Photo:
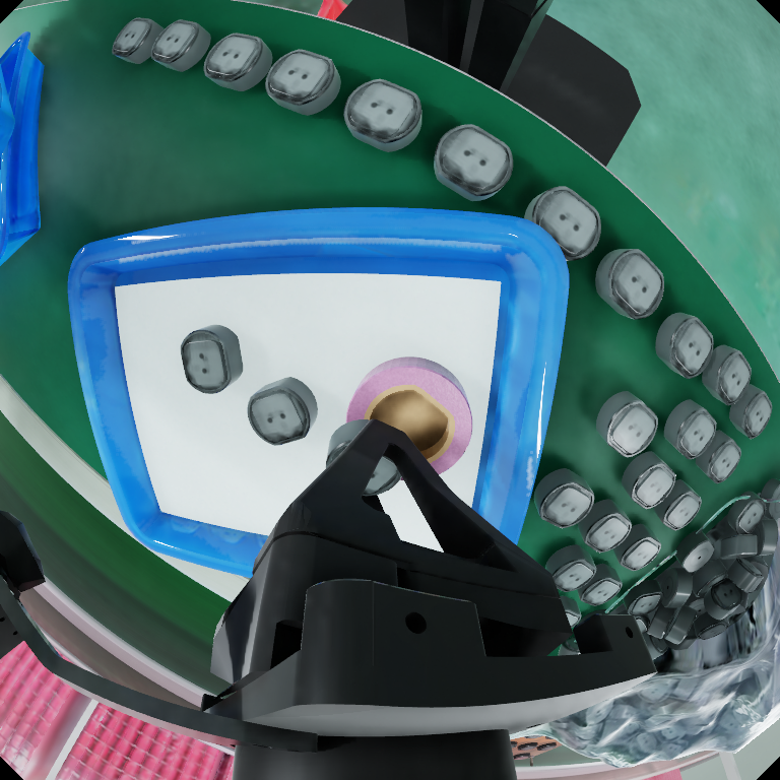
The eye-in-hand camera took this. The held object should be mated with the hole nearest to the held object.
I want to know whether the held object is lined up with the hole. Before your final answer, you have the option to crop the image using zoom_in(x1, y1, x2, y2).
zoom_in(230, 310, 510, 590)
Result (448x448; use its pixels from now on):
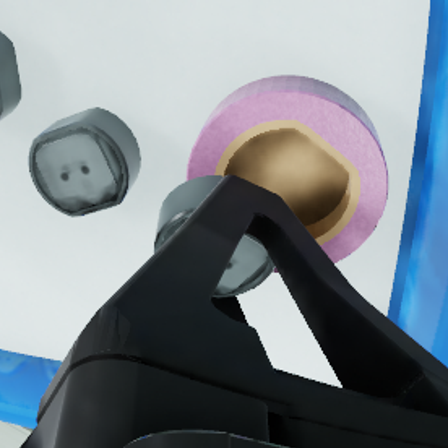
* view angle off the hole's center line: 26 degrees
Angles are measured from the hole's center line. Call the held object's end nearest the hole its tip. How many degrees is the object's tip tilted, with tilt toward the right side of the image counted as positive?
-9°
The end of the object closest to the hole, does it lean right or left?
It leans left.
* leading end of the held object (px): (217, 220)
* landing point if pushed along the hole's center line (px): (219, 212)
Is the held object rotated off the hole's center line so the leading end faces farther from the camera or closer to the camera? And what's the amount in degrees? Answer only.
closer, 9 degrees
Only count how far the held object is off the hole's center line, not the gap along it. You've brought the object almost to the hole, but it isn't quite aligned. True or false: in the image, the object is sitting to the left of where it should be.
True
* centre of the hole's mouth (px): (286, 189)
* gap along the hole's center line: 4.1 mm
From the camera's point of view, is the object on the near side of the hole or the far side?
The far side.
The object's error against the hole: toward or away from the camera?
Away
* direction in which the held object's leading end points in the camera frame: [-0.03, -0.50, 0.86]
